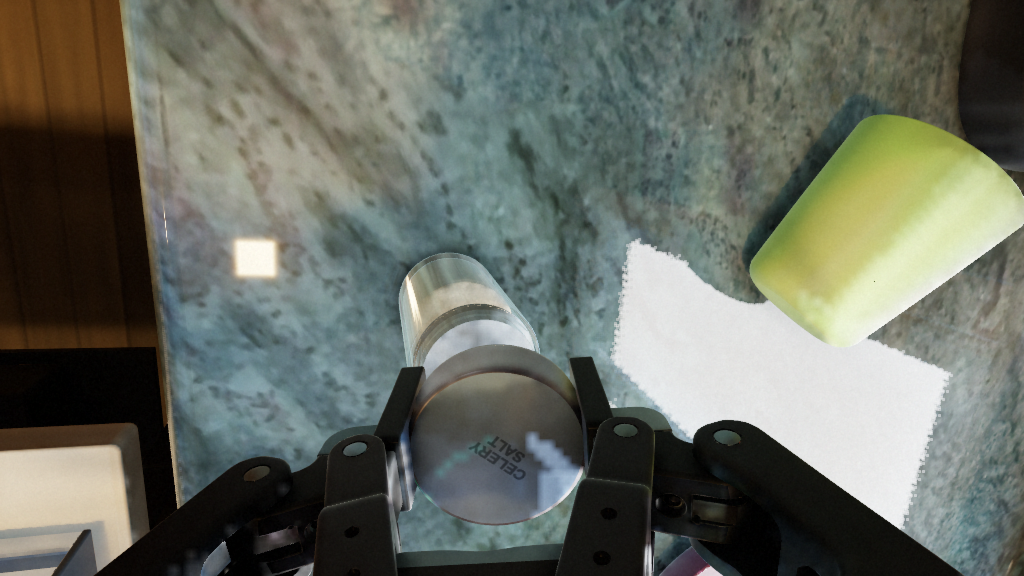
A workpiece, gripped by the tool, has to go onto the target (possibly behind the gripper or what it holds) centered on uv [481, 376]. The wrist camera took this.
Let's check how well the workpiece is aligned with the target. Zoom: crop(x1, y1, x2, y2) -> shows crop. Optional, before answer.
crop(270, 230, 600, 560)
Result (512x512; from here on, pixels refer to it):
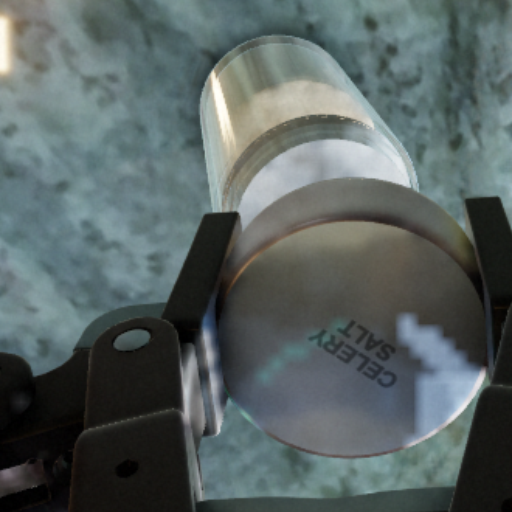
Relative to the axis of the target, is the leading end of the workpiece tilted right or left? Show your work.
Leading end at (352, 296)
10 mm back along its center line: (351, 328)
If it were straight, that would be at (365, 327)
The difference has a component of 12.9 px left
At about 6.17 px/mm, that's 12.9 / 6.17 = 2.1 mm
Its rear end leans asin(2.1 / 10) = 12° that way, so its leading end points right
So: right
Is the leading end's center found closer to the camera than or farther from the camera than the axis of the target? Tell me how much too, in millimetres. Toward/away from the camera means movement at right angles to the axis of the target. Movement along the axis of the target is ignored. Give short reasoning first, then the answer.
Leading end at (352, 296), target at (327, 226)
Gap along the axis ≈ 24.7 mm
Pushed straight on, it lands at (327, 234)
Its miss has a component of 7.0 px farther from the camera
Scale that way ≈ 4.41 px/mm
Offset = 7.0 / 4.41 = 1.6 mm
So: farther, 1.6 mm
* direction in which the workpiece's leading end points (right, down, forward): [-0.01, -0.28, 0.96]
